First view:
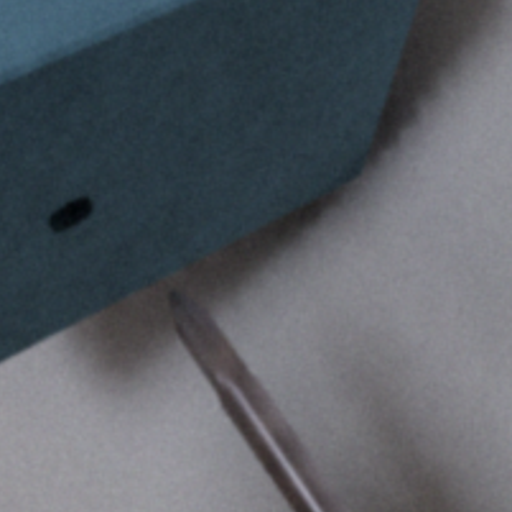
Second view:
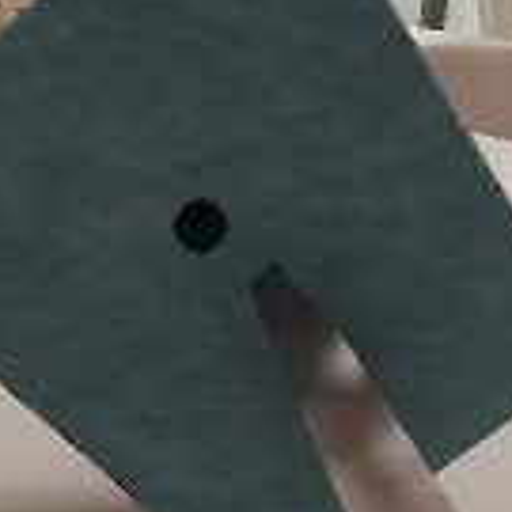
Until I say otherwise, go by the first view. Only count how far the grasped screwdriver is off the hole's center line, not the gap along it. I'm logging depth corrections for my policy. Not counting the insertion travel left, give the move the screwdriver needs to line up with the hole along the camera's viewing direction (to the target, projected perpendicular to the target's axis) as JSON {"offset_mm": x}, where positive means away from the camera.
{"offset_mm": 3}

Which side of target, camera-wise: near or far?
Near.

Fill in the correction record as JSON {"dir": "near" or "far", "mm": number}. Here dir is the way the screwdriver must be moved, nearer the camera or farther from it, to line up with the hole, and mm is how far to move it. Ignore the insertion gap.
{"dir": "far", "mm": 3}

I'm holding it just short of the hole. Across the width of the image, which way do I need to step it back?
To the left.

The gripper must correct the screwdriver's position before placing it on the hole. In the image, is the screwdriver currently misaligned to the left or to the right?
To the right

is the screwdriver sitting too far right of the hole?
yes
